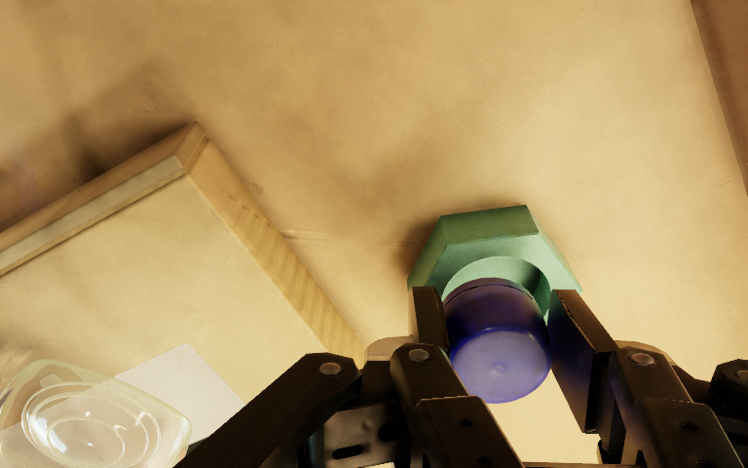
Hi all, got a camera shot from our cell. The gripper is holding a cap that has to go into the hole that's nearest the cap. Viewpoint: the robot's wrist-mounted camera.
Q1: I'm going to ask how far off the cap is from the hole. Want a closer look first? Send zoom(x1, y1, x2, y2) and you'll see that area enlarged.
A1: zoom(290, 160, 570, 440)
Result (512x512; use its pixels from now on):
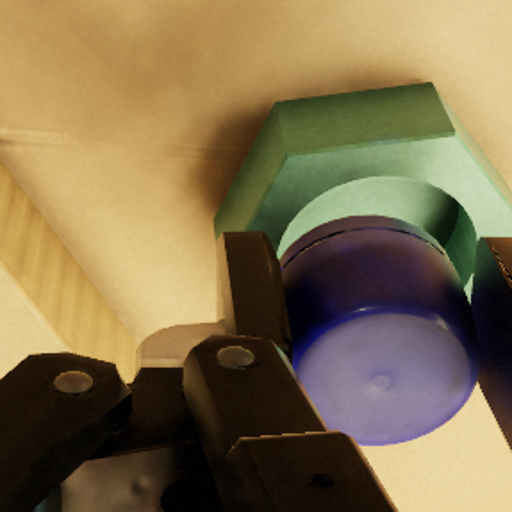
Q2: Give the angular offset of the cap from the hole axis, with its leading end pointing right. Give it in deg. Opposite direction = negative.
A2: 1
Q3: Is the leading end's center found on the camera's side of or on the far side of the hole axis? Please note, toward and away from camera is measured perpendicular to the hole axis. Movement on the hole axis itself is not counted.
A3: Camera's side
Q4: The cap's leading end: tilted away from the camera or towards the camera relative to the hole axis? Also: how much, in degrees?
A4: Away, 1°
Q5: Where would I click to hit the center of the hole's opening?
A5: (376, 260)
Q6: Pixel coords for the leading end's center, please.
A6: (359, 287)
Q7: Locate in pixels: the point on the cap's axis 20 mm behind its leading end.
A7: (379, 373)
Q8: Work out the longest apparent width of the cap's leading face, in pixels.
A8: 187 px
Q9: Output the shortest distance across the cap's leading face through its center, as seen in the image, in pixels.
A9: 144 px
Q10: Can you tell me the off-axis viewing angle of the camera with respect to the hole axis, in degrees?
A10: 39°
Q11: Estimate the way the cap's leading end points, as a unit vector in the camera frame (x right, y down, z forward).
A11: [0.01, -0.51, 0.86]
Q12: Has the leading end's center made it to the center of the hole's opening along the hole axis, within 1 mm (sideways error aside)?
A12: No
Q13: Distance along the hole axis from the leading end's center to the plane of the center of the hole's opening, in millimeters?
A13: 13.1 mm
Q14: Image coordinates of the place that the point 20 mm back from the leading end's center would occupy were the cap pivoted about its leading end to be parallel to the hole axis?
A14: (382, 374)
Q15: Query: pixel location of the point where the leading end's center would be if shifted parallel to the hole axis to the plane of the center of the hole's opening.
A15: (346, 239)
